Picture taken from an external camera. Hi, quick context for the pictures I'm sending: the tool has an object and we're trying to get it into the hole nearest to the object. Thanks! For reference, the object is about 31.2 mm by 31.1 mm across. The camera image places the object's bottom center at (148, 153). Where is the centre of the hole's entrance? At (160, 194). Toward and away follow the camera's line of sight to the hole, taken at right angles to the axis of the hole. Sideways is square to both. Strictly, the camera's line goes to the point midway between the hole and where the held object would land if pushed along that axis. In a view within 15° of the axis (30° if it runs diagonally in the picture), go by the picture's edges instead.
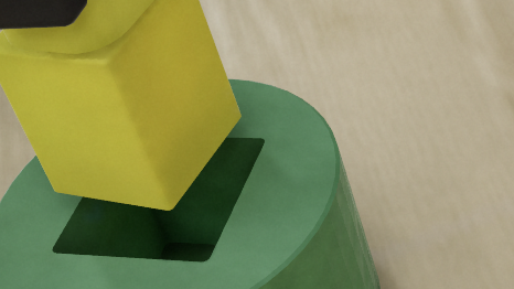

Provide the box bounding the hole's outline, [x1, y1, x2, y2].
[49, 134, 266, 262]
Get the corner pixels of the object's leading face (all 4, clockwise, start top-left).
(128, 101), (243, 114), (171, 212), (52, 192)
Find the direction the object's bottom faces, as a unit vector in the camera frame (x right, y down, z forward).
[0.24, 0.74, 0.63]
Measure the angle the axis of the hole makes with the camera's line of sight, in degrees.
51.3
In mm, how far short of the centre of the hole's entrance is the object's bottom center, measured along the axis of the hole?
6 mm
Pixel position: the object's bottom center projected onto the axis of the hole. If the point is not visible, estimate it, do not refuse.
(152, 175)
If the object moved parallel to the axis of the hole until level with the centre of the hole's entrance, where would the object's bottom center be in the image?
(157, 172)
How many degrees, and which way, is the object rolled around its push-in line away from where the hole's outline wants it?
8.7° clockwise.
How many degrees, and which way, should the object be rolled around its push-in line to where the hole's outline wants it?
8.7° counterclockwise.
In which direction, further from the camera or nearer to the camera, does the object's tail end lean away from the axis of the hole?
Further
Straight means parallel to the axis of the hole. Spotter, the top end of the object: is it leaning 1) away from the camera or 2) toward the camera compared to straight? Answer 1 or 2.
1
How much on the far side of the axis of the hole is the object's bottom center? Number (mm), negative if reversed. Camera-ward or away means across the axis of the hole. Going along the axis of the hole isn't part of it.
+8
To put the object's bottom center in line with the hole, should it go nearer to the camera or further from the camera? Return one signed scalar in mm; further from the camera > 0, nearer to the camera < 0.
-8
